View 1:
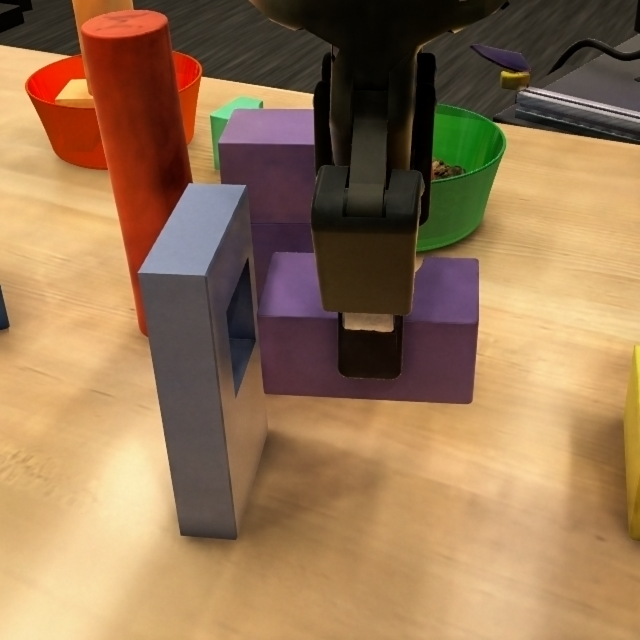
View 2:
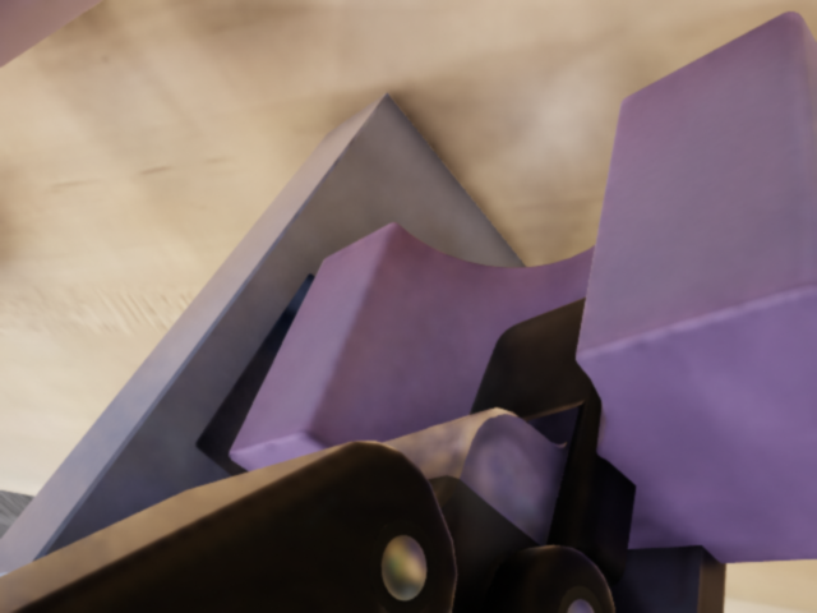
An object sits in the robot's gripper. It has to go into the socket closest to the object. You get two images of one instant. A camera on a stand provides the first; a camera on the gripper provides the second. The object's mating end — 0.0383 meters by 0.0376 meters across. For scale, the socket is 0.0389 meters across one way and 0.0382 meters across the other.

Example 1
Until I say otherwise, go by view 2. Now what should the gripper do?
Twist the object 5.7° clockwise, as seen from its back end. Move the object 2.1 mm further from the camera. Then push it straight in.
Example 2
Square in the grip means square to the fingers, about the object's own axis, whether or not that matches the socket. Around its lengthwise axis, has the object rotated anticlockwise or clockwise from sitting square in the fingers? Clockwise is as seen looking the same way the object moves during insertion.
anticlockwise
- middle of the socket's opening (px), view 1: (242, 327)
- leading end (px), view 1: (267, 322)
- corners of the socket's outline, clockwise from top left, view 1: (248, 255), (255, 340), (235, 400), (226, 311)
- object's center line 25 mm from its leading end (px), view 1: (334, 325)
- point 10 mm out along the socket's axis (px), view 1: (268, 328)
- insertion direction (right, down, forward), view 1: [-0.99, -0.05, 0.14]
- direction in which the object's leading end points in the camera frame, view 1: [-0.99, -0.04, 0.12]
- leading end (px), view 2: (362, 414)
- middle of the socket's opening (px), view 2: (335, 421)
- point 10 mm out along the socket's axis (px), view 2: (373, 411)
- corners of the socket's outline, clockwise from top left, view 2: (310, 272), (438, 405), (363, 584), (193, 444)
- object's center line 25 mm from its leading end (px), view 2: (478, 381)
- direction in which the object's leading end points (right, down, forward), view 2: [-0.69, 0.28, 0.67]
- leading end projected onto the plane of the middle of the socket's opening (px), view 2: (326, 423)
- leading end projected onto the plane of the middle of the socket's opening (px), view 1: (242, 321)
